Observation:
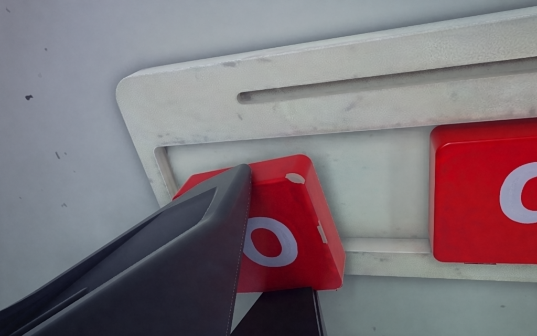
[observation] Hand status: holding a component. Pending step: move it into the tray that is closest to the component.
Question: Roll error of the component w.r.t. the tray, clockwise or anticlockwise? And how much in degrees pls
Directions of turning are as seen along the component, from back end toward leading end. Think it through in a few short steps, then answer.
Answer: Across its leading end, its midline runs from (212, 225) to (330, 209)
Matched to the tray, that would run from (208, 217) to (332, 218)
So it's rolled about 9° anticlockwise
Final answer: 9 degrees anticlockwise

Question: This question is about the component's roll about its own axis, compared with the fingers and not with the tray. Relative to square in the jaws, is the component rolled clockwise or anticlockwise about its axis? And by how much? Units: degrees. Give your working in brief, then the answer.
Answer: Across its leading end, its midline runs from (212, 225) to (330, 209)
Square in the fingers, that would run from (215, 229) to (327, 203)
So it's rolled about 6° clockwise
Final answer: 6 degrees clockwise

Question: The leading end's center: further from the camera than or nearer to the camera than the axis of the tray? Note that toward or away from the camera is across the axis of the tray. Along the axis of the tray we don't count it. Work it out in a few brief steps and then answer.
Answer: Leading end at (266, 217), tray at (291, 198)
Gap along the axis ≈ 6.2 mm
Pushed straight in, it lands at (272, 203)
Its miss has a component of 10.8 px further from the camera
Scale that way ≈ 3.1 px/mm
Offset = 10.8 / 3.1 = 3.5 mm
Final answer: further
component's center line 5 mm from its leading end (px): (261, 231)
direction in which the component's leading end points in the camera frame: [0.26, -0.52, 0.81]
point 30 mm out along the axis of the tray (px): (260, 292)
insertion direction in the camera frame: [0.24, -0.50, 0.83]
